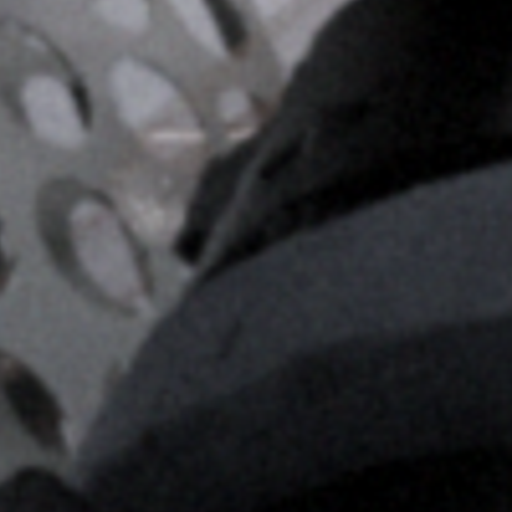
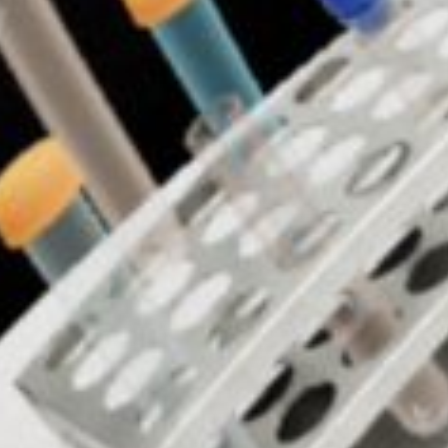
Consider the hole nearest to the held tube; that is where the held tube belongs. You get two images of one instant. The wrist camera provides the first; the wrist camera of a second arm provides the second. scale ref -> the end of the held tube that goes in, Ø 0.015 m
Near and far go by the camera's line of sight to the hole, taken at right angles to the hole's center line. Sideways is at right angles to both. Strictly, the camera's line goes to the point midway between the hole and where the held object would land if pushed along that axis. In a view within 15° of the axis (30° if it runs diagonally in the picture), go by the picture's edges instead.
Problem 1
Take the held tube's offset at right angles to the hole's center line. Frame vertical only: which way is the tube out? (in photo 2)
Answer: Toward the top
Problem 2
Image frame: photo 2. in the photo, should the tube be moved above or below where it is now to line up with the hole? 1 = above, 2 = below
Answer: 2
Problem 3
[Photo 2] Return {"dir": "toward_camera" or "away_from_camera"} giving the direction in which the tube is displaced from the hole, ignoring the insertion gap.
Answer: {"dir": "toward_camera"}
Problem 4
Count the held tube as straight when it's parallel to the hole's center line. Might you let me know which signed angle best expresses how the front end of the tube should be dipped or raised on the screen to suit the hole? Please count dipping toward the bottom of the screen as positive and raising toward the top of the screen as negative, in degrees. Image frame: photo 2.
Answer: -2°
